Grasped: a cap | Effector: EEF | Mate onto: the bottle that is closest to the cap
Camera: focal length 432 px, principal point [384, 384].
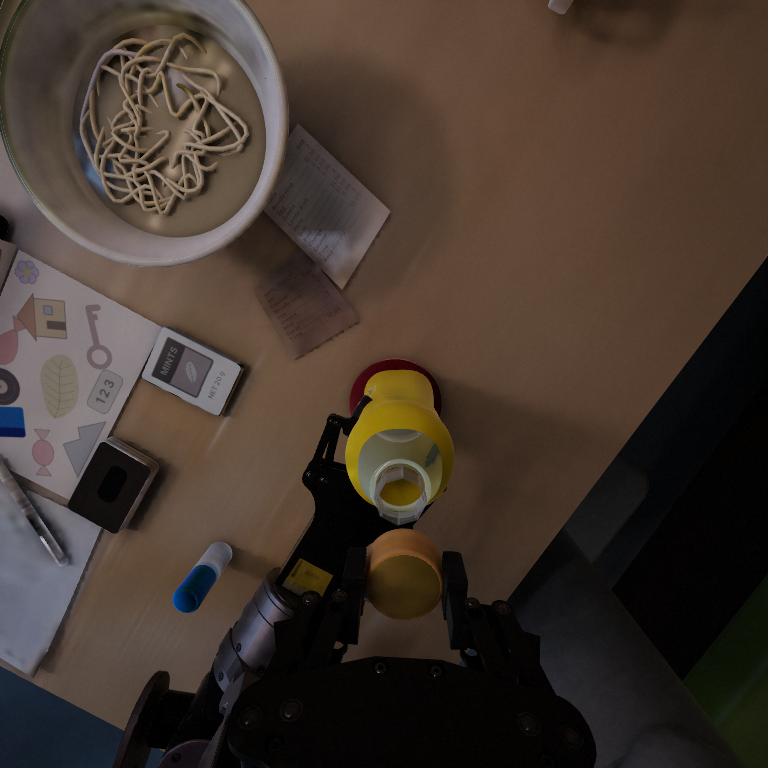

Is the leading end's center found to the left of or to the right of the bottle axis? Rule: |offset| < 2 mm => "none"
none
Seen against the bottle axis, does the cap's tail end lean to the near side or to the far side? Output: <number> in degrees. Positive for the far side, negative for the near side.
1
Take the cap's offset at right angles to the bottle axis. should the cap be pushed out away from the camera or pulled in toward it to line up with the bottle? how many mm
pulled in toward the camera, 12.7 mm
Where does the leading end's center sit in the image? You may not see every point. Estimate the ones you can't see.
[403, 562]
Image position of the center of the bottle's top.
[400, 500]
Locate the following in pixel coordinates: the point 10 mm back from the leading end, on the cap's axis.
[404, 577]
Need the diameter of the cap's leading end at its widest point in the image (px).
75 px
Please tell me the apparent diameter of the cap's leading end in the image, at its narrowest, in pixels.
67 px
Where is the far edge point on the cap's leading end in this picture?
[404, 595]
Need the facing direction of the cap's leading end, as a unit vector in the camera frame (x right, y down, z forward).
[0.03, -0.19, 0.98]
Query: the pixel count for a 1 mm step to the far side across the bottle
1.9
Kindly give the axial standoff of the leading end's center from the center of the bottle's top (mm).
31.4 mm
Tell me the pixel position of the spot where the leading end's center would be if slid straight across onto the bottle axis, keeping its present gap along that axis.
[401, 534]
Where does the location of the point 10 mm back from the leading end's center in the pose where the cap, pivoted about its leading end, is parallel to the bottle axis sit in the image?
[404, 576]
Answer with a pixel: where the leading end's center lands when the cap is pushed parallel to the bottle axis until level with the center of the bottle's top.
[402, 524]
